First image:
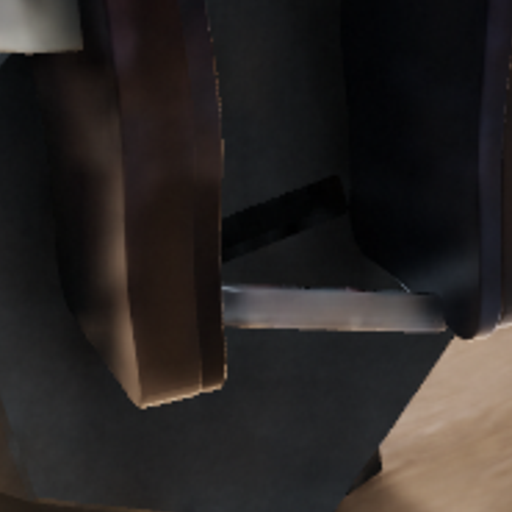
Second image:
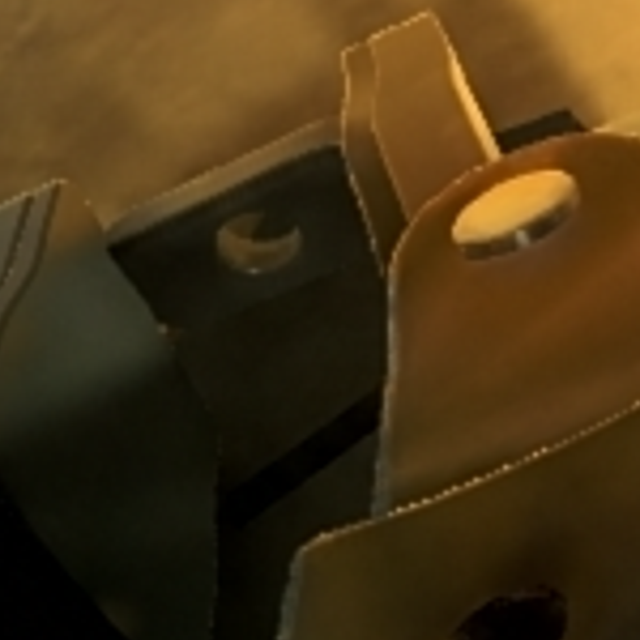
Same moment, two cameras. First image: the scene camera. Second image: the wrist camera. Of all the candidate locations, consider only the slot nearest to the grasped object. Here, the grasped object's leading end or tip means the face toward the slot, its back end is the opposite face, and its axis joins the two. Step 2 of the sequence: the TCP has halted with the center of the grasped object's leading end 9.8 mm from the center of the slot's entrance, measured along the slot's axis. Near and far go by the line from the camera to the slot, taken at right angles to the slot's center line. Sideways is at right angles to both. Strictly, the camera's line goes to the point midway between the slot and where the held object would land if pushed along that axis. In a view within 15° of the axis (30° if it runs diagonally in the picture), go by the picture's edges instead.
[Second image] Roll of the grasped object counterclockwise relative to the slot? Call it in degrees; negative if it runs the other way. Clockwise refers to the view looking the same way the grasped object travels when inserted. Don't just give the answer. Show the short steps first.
Across its leading end, its midline runs from [177, 325] to [441, 210]
Matched to the slot, that would run from [179, 365] to [430, 173]
So it's rolled about 22° clockwise
=> -22

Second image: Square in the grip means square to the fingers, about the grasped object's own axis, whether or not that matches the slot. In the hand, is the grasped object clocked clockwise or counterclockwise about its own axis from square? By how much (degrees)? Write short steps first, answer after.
Across its leading end, its midline runs from [177, 325] to [441, 210]
Square in the fingers, that would run from [176, 350] to [437, 186]
So it's rolled about 13° clockwise
=> 13 degrees clockwise

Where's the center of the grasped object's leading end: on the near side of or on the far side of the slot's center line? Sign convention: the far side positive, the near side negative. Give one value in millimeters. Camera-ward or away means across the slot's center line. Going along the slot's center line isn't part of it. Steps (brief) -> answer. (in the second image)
The second image: leading end at [304, 271], slot at [367, 414]
The first image: leading end at [275, 303], slot at [230, 237]
Let g be the gap along the axis, d the offset away from the second image's camera, and s the offset to the right in the second image
s ≈ 3.9 mm
In the second image it looks 9.8 mm out along the axis: 0.75 g + 0.66 d - 0.02 s = 9.8
In the first image it looks 5.2 mm across the axis (down is positive): 0.86 d + 0.5 s = 5.2
Solving: g = 9.8 mm, d = 3.8 mm
=> 3.8
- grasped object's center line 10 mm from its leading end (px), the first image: [344, 310]
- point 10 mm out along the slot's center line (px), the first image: [291, 236]
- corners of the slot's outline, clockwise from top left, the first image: [99, 265], [338, 173], [349, 212], [113, 307]
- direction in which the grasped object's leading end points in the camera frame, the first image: [-0.56, -0.12, 0.82]
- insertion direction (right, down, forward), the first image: [-0.55, -0.09, 0.83]
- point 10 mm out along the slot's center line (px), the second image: [284, 336]
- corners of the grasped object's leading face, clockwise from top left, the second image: [179, 310], [440, 195], [441, 226], [175, 341]
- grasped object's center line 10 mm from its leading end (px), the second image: [215, 180]
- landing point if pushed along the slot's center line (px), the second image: [382, 350]
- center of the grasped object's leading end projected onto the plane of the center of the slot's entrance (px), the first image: [216, 300]

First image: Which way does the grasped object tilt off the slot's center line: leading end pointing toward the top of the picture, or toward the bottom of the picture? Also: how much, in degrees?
1 degree up
